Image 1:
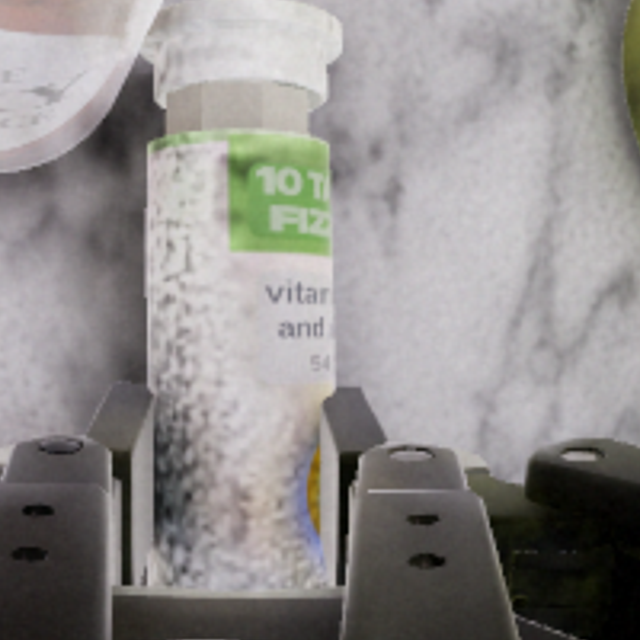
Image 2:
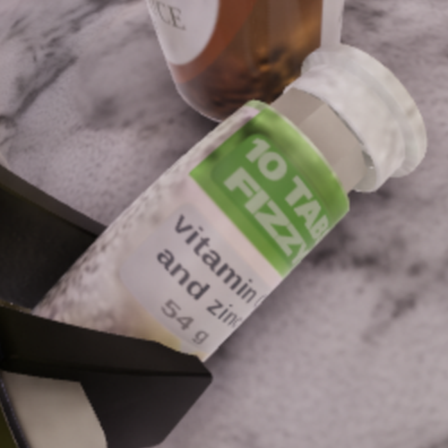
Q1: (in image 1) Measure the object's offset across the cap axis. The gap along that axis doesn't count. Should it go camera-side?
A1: No.
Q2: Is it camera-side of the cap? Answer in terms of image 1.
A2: Yes.
